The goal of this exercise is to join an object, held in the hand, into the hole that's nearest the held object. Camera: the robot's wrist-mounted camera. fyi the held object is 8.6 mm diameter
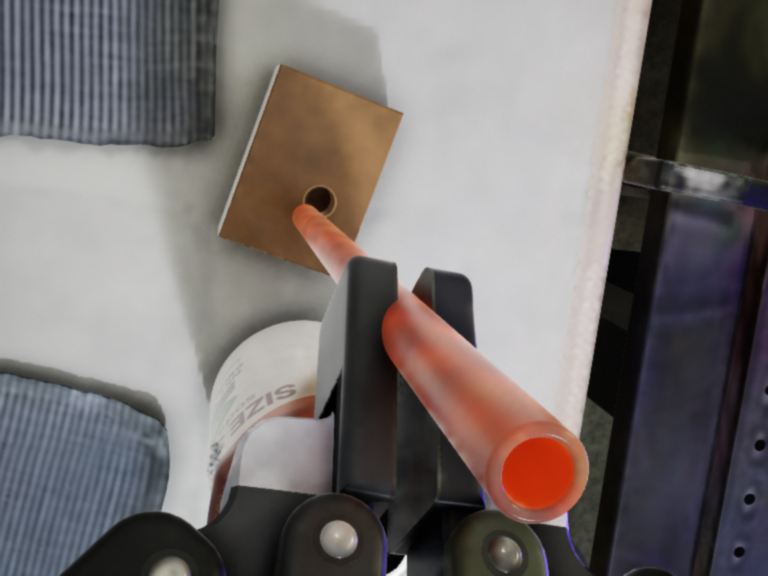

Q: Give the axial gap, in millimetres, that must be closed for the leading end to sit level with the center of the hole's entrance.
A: Hard to tell from nearly end-on: roughly 0 to 27 mm. A look from the side would help.
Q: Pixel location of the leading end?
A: (305, 217)
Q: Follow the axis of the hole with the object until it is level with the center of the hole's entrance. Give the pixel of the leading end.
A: (302, 214)
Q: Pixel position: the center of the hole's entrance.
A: (319, 201)
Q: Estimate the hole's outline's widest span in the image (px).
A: 30
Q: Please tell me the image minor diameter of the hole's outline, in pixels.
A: 30
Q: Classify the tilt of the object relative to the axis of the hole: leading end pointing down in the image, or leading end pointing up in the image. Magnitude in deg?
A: 1 deg down
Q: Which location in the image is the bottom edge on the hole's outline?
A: (320, 217)
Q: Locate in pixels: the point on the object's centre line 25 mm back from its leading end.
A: (312, 225)
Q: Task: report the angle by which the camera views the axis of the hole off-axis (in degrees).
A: 8
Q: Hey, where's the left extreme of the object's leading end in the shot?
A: (292, 217)
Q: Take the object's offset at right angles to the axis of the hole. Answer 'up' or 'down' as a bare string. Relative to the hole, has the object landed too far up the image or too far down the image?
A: down
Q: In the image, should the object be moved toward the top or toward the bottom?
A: Top
